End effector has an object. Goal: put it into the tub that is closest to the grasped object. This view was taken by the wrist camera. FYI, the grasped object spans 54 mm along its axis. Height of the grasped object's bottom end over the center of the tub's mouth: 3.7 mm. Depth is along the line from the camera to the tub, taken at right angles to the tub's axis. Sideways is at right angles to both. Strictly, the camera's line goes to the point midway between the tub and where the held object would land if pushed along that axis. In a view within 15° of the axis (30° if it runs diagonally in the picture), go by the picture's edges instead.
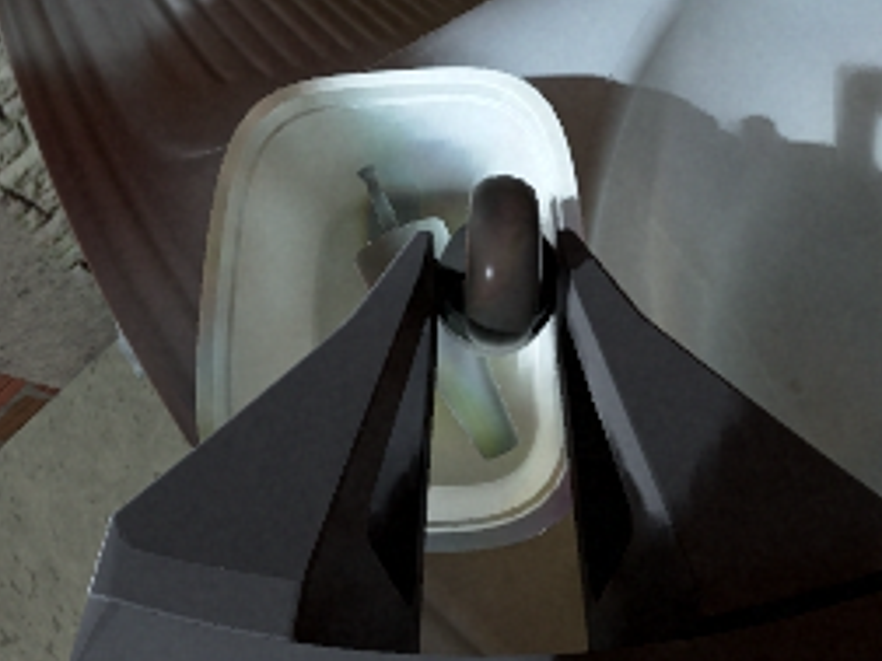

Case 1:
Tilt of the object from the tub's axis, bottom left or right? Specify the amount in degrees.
Left, 1 degree
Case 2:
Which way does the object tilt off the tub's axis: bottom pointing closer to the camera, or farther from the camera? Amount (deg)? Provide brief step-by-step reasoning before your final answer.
Bottom at [493, 302]
50 mm back along its center line: [504, 246]
If it were straight, that would be at [478, 220]
The difference has a component of 34.3 px closer to the camera
At about 7.08 px/mm, that's 34.3 / 7.08 = 4.8 mm
Its upper end leans asin(4.8 / 50) = 6° that way, so its bottom points farther from the camera
Answer: Farther, 6 degrees
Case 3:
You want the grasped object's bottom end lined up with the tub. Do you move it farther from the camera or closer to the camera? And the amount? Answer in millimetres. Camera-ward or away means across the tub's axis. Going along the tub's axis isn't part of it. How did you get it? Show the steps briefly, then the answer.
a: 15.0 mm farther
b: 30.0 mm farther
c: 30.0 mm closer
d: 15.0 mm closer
Bottom at [493, 302], tub at [383, 288]
Gap along the axis ≈ 3.7 mm
Pushed straight in, it lands at [493, 305]
Its miss has a component of 66.1 px closer to the camera
Scale that way ≈ 4.41 px/mm
Offset = 66.1 / 4.41 = 15.0 mm
Answer: a
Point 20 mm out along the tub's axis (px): [362, 263]
